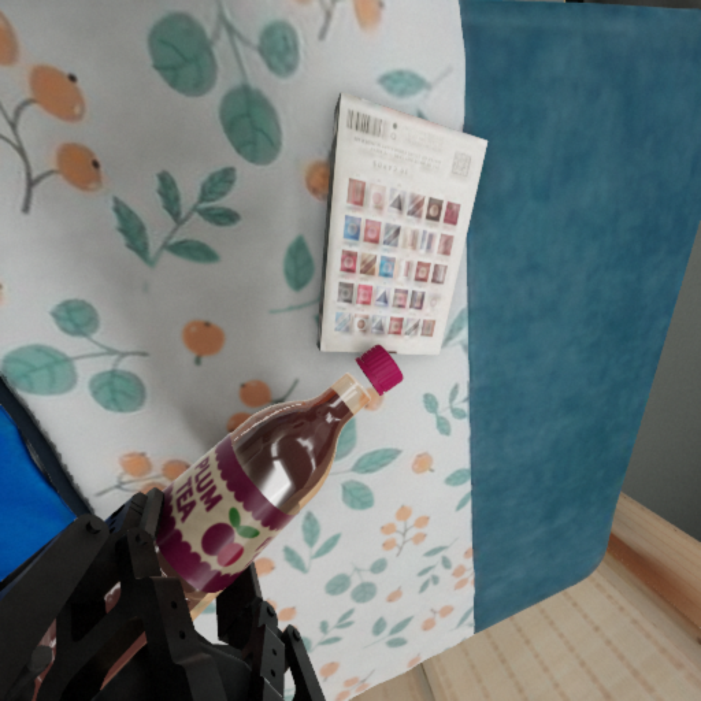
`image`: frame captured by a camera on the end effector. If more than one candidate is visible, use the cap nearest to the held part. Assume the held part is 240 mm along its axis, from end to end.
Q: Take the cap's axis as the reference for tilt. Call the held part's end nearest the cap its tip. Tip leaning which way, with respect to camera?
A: Away from the camera.
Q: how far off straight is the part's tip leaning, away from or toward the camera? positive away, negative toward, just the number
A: +13°
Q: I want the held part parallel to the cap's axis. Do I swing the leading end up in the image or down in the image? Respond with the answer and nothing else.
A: down
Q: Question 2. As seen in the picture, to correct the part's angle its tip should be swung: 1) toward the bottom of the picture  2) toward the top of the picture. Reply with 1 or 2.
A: 1
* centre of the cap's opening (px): (367, 377)
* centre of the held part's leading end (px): (358, 386)
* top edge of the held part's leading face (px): (346, 372)
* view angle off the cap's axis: 89 degrees
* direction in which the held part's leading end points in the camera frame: [0.73, -0.63, 0.25]
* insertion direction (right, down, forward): [0.82, -0.58, 0.02]
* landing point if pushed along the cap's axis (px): (368, 379)
